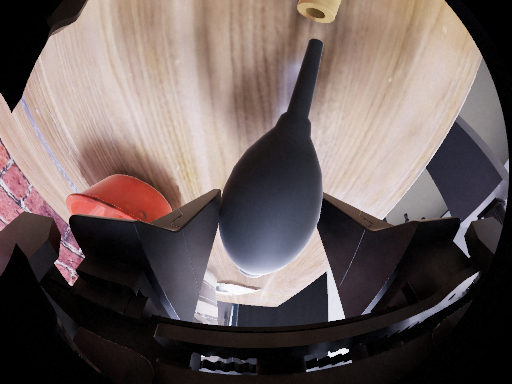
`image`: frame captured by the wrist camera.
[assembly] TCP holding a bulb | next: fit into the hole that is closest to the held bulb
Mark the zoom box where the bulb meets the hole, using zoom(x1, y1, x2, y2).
zoom(270, 0, 390, 120)
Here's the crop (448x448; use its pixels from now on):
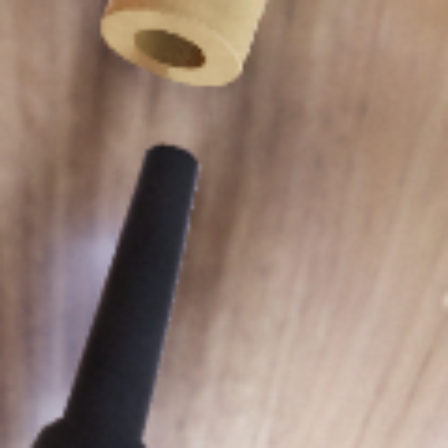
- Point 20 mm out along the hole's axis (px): (122, 171)
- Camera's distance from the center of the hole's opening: 10.5 cm
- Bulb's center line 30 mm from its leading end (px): (116, 380)
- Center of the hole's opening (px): (169, 49)
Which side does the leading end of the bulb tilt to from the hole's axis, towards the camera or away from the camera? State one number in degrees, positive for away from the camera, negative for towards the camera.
-2
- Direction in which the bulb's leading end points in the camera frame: [0.21, -0.86, -0.47]
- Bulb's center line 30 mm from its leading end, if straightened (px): (90, 371)
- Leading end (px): (174, 152)
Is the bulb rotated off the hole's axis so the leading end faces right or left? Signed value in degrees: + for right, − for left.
-6
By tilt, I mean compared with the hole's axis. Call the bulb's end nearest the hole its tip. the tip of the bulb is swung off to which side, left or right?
left
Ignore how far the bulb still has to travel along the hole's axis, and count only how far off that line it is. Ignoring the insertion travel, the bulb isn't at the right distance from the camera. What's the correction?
Move it farther from the camera.
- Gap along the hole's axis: 16.5 mm
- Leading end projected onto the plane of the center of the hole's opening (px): (213, 50)
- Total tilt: 6°
